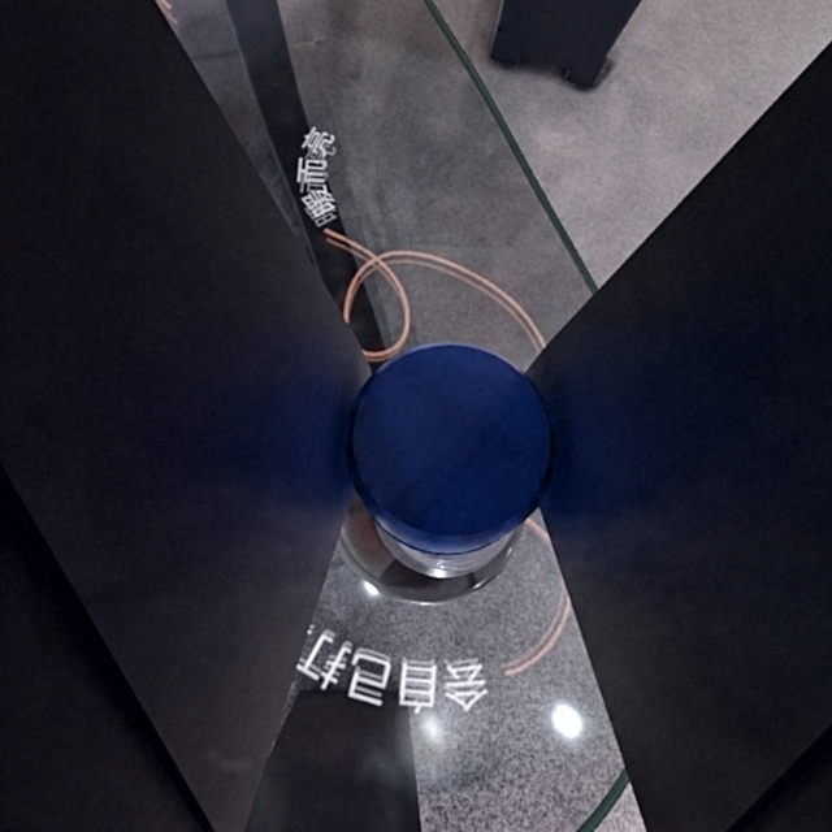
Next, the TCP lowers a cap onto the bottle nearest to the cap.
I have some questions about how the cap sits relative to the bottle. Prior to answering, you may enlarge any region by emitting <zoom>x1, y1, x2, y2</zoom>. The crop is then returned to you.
<zoom>280, 310, 620, 650</zoom>
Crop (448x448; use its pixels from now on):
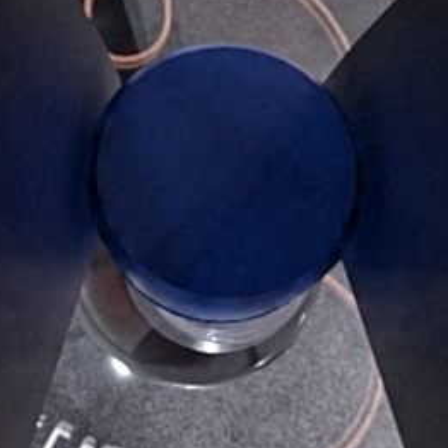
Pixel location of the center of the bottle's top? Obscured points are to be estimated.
[232, 251]
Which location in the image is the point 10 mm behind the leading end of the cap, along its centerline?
[221, 185]
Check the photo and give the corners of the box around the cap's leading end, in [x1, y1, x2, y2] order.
[101, 95, 333, 323]
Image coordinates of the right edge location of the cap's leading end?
[334, 202]
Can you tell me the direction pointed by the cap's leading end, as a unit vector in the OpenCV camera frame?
[0.01, 0.31, 0.95]
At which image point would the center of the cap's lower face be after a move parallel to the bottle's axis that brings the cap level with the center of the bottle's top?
[210, 208]
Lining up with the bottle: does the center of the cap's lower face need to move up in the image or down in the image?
down
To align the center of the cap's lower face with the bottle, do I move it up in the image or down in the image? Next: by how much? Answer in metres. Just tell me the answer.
0.006 m down
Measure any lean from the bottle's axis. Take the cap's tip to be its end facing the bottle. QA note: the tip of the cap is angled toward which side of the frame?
Right
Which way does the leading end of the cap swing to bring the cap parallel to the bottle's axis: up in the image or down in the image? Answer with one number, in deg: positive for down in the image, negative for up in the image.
-7
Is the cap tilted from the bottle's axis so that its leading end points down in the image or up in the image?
down
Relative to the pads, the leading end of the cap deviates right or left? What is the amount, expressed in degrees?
0°
